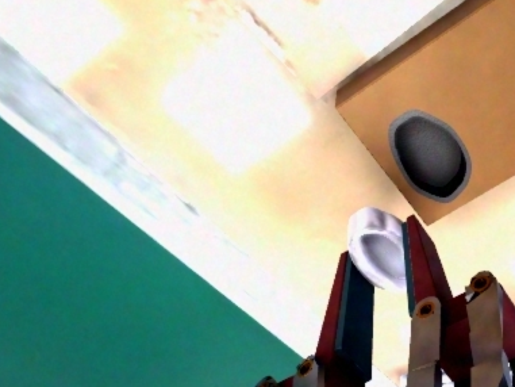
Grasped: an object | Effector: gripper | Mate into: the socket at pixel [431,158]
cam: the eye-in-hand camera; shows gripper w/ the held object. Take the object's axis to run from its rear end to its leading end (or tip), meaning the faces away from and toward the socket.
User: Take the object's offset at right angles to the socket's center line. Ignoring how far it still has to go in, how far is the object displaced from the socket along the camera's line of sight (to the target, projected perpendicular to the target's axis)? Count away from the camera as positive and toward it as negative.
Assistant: +30.5 mm
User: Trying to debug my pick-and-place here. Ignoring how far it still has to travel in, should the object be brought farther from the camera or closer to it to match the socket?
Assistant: Closer
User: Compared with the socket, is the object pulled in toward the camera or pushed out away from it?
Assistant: Pushed out
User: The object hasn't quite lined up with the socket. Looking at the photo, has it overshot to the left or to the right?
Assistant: It has overshot to the left.
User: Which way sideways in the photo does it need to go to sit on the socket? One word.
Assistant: right
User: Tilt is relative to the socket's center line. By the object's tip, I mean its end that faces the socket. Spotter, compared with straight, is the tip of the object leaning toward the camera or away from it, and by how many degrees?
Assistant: Toward the camera, 2.8°
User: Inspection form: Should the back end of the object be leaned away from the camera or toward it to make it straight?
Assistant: The back end should be leaned 2.8° toward the camera.
